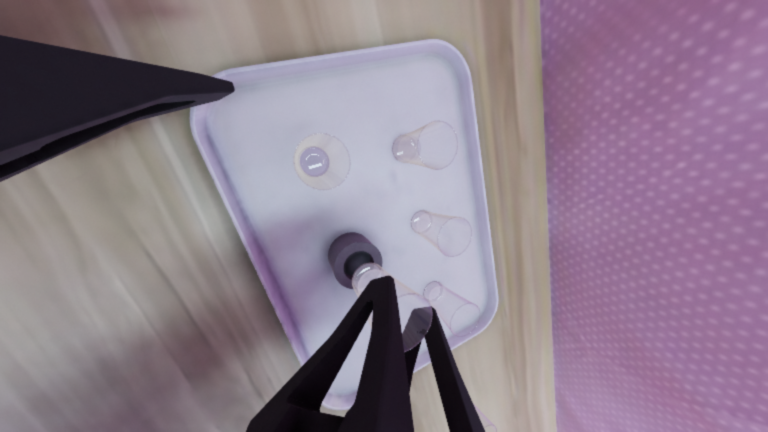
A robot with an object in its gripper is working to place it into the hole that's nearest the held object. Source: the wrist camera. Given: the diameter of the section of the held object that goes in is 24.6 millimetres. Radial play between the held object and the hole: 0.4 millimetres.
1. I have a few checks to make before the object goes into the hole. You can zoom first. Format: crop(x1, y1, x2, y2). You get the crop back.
crop(290, 220, 440, 370)
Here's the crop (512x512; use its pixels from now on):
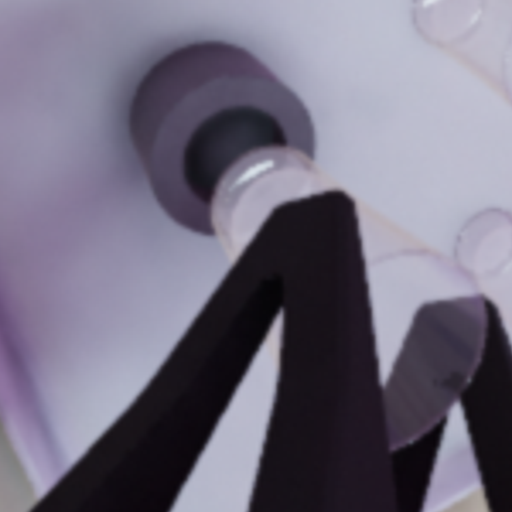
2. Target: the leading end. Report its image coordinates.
[264, 197]
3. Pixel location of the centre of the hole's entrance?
[236, 157]
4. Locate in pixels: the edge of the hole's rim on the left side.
[183, 166]
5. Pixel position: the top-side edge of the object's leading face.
[263, 143]
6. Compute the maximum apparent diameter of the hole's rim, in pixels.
110 px
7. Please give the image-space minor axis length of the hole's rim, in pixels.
95 px
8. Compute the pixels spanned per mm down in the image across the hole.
3.9
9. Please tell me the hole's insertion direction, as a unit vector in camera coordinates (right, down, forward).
[-0.37, -0.20, 0.91]
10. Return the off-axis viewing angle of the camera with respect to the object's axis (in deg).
33°
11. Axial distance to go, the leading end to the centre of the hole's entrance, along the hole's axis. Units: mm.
26.9 mm
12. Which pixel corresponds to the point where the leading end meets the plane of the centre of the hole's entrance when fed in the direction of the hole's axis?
[229, 148]
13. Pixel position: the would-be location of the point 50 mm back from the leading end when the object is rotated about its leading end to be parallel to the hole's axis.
[366, 341]
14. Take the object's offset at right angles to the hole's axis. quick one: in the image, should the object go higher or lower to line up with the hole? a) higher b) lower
b
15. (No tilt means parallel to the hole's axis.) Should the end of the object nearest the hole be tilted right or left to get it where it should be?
right
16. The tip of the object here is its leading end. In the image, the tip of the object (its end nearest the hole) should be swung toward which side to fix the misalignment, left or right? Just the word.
right
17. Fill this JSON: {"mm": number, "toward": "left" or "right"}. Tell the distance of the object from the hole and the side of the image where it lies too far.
{"mm": 1.6, "toward": "left"}
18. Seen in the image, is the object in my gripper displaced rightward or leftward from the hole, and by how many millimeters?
Leftward, 1.6 mm
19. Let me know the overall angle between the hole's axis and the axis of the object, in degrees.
2°
